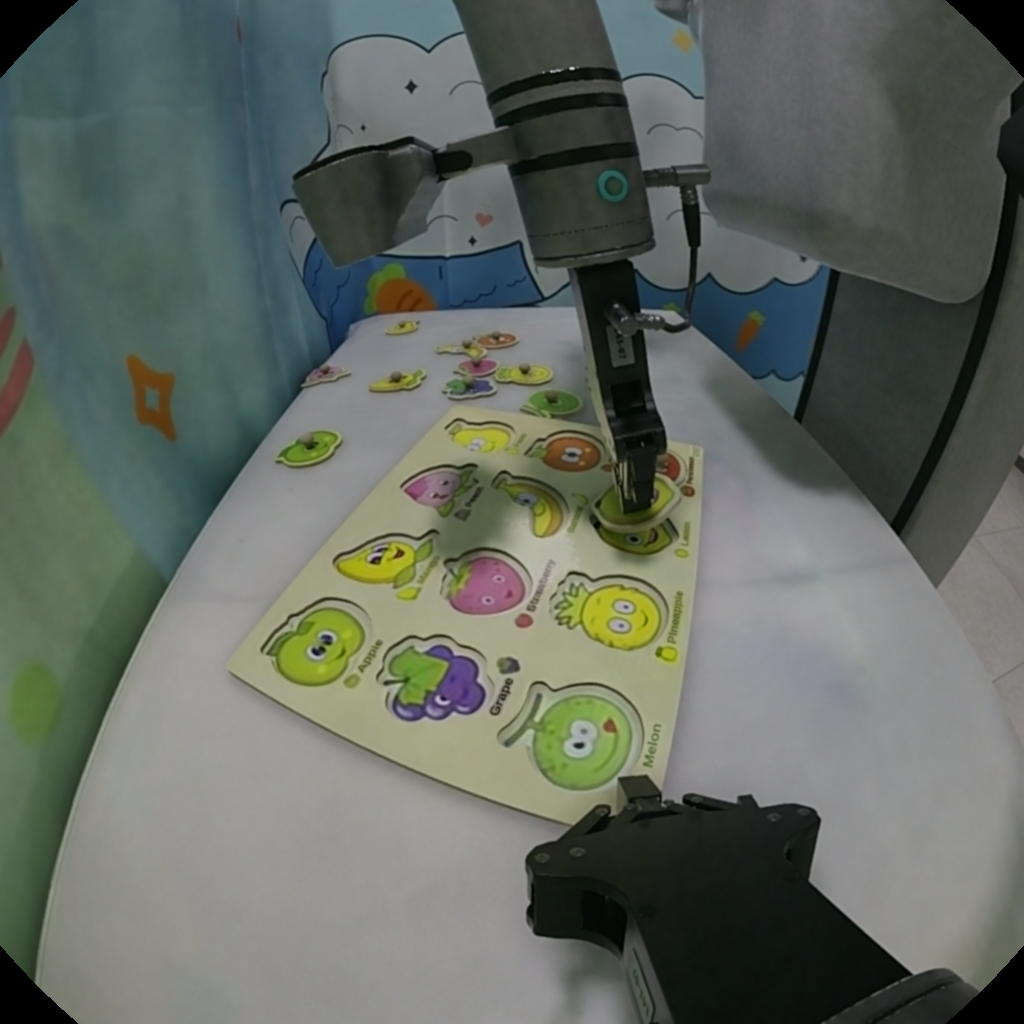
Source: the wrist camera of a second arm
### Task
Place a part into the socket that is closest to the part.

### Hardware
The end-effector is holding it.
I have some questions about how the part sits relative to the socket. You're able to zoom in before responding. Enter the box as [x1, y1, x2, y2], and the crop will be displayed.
[560, 430, 730, 600]
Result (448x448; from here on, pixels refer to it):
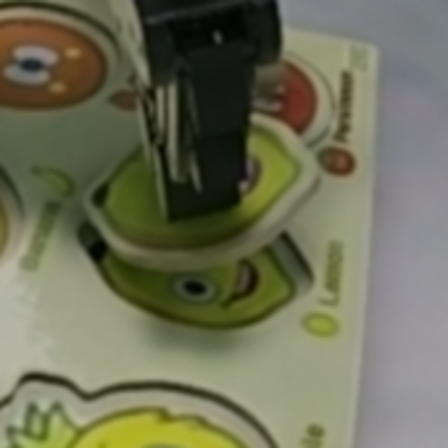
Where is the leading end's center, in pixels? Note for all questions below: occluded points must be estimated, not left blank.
[202, 193]
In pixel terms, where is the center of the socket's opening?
[197, 253]
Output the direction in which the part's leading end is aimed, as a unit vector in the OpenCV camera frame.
[0.45, 0.68, 0.58]
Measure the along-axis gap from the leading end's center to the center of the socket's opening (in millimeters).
16.3 mm
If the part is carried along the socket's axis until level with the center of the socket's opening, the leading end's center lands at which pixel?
[192, 245]
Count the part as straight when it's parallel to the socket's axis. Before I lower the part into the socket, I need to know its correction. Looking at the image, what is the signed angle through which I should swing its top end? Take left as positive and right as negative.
-24°
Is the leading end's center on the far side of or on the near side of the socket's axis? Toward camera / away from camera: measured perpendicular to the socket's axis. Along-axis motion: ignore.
Far side
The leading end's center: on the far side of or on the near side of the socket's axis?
Far side
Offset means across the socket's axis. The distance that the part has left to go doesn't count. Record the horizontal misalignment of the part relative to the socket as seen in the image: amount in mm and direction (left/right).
1.5 mm left
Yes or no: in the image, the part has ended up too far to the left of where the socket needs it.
Yes
